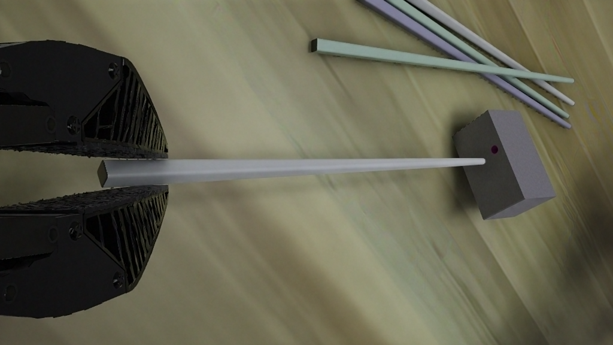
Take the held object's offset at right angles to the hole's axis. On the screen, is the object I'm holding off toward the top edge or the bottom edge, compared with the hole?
bottom
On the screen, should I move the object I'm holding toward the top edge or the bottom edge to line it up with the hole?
top
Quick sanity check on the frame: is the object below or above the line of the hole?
Below
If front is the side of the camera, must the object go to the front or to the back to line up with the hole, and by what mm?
To the back, 5.5 mm.
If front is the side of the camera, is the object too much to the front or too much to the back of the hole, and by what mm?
Too much to the front, 5.5 mm.
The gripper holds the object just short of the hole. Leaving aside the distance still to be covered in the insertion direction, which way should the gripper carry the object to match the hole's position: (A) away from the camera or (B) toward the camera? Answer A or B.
A
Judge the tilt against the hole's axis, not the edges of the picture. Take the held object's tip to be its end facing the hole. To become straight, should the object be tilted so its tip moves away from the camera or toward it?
It should be tilted so its tip moves toward the camera.
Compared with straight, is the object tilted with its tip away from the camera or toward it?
It's tilted with its tip away from the camera.
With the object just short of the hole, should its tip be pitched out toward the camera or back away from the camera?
Out toward the camera
